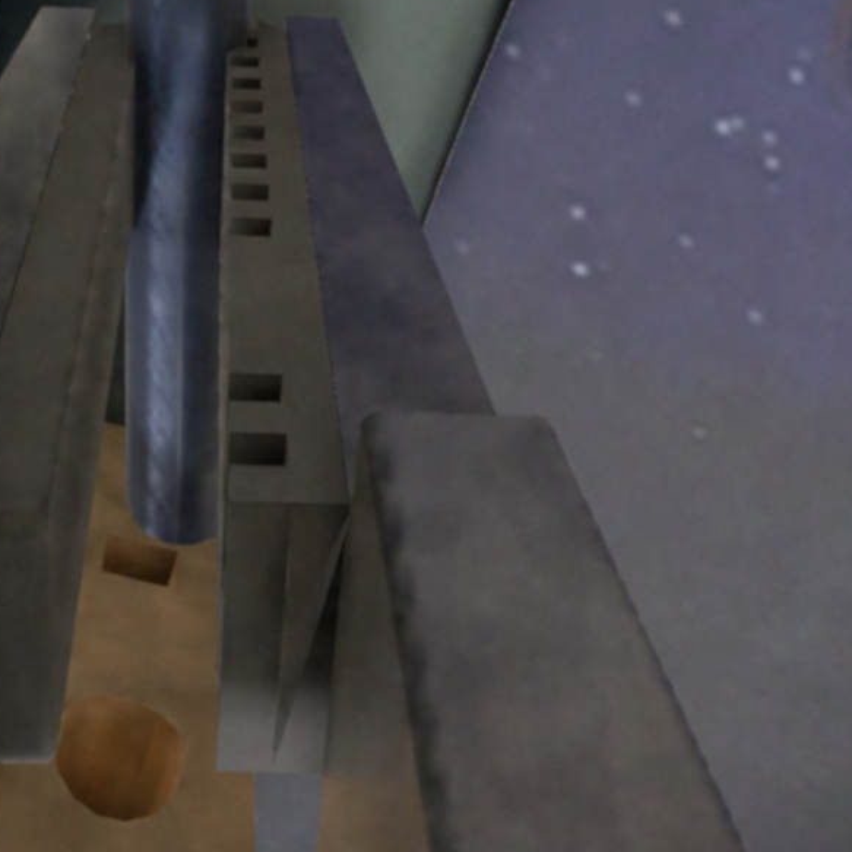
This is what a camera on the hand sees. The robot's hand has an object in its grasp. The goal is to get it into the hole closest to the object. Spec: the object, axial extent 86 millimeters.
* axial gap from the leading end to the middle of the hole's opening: 17.0 mm
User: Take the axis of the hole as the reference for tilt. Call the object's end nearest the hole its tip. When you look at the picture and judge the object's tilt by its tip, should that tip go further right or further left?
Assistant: The tip should go further left.
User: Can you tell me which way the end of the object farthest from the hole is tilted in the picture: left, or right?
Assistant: Left
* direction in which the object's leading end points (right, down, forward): [-0.03, 0.93, 0.37]
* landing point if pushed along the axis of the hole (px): (124, 698)
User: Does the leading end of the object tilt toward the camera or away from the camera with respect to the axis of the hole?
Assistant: away
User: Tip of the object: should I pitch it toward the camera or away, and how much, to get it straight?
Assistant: Toward, 4°
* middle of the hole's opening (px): (118, 755)
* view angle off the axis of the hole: 53 deg
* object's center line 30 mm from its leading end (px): (189, 106)
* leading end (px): (182, 509)
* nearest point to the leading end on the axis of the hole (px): (179, 556)
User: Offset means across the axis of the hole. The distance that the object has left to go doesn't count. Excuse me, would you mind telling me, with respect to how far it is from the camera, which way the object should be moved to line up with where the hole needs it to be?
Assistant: Nearer the camera
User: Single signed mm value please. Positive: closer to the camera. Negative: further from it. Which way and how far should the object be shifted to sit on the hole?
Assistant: 7.0
